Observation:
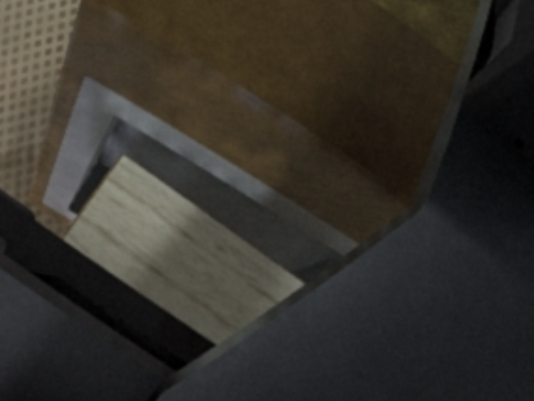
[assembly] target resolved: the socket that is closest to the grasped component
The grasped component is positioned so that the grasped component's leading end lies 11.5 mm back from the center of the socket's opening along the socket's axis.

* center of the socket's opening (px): [207, 244]
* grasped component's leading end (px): [200, 285]
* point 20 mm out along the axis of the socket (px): [178, 301]
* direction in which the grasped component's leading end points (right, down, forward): [0.51, -0.75, 0.42]
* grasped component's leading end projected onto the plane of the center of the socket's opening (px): [215, 253]
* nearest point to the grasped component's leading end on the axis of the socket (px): [191, 276]
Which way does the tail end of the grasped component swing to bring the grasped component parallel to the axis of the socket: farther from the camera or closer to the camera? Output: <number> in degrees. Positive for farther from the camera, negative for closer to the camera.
+5
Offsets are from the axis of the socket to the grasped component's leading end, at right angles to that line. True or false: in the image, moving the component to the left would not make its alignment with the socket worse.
True
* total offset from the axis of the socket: 5 mm
